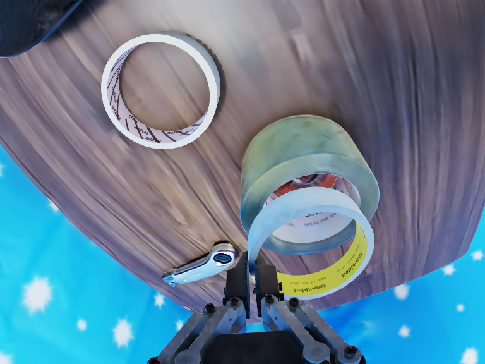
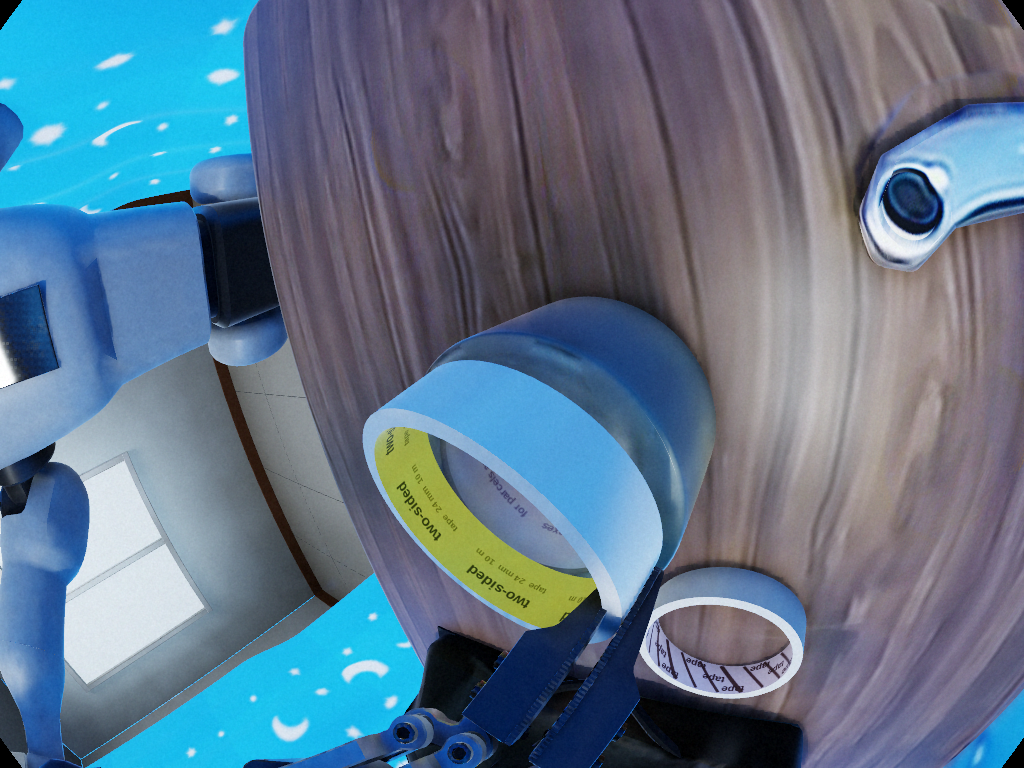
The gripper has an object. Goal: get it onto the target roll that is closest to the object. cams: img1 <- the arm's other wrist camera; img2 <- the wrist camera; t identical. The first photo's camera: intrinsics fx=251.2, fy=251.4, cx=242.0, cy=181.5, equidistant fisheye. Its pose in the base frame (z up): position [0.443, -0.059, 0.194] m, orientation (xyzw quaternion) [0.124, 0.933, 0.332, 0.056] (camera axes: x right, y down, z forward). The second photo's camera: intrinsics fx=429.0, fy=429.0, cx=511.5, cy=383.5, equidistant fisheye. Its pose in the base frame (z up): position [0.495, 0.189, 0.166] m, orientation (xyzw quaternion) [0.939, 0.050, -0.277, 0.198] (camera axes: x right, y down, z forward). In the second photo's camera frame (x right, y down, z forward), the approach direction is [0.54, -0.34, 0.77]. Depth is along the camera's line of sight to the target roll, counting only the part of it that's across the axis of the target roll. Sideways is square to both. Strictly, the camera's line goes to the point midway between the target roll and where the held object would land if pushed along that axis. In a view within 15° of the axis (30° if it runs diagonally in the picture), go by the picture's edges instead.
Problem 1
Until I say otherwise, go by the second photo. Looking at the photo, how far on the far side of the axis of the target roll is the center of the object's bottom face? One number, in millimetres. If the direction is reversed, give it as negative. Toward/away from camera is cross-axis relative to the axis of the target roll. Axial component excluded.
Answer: -13

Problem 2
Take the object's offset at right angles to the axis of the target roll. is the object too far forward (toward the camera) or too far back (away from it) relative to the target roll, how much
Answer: too far forward, 13 mm

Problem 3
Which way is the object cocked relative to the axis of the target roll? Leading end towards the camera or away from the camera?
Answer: Towards

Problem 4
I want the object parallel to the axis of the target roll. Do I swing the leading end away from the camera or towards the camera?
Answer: Away
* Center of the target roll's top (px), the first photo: (312, 215)
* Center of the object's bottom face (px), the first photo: (307, 239)
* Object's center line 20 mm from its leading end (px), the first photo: (312, 256)
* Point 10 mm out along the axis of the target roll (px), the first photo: (314, 224)
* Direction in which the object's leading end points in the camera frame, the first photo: [0.00, -0.44, 0.90]
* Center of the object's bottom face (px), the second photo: (522, 491)
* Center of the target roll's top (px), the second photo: (526, 489)
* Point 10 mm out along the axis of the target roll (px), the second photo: (511, 504)
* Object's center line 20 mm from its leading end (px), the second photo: (482, 535)
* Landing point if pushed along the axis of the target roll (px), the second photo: (544, 469)
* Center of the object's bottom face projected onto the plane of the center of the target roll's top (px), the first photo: (304, 226)
